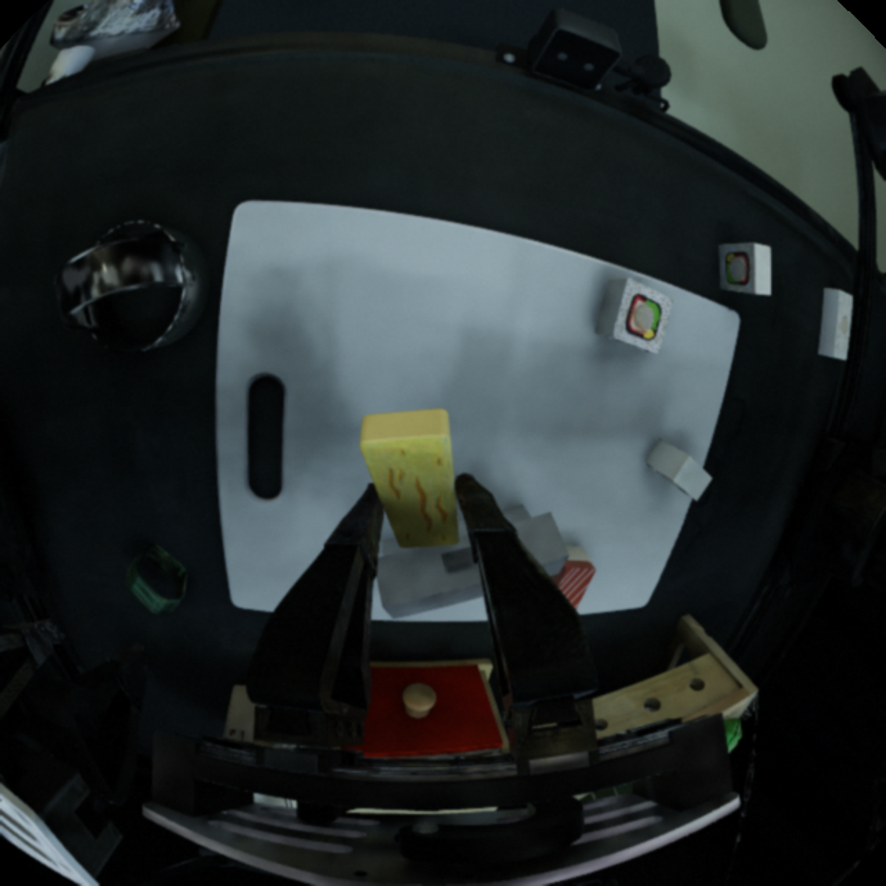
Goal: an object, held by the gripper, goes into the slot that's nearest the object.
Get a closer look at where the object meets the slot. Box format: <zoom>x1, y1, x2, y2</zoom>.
<zoom>310, 390, 520, 600</zoom>
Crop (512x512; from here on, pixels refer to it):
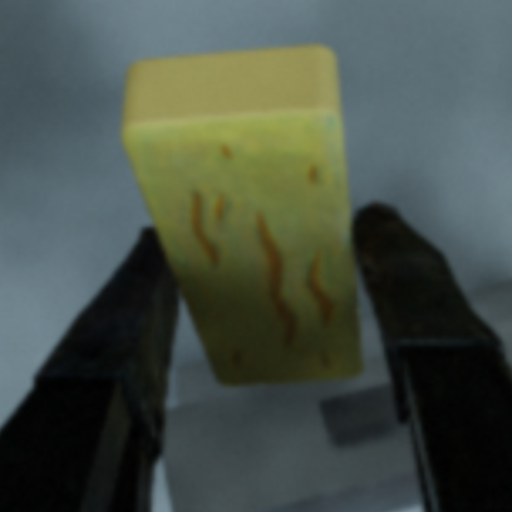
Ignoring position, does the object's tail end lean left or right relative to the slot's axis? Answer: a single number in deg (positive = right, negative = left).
0.3
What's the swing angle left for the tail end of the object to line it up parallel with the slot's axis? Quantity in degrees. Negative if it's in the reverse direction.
0.3
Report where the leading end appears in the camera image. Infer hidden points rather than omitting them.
x=289, y=357
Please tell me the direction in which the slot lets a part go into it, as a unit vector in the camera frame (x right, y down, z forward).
[0.07, 0.59, 0.80]
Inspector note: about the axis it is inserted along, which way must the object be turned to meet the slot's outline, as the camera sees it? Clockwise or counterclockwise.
counterclockwise
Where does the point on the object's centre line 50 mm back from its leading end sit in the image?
x=253, y=205
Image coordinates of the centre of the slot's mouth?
x=386, y=409
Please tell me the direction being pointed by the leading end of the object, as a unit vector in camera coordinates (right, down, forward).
[0.07, 0.60, 0.80]
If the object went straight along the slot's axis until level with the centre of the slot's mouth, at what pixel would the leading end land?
x=305, y=418
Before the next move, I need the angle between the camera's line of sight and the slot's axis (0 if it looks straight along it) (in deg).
20.2°
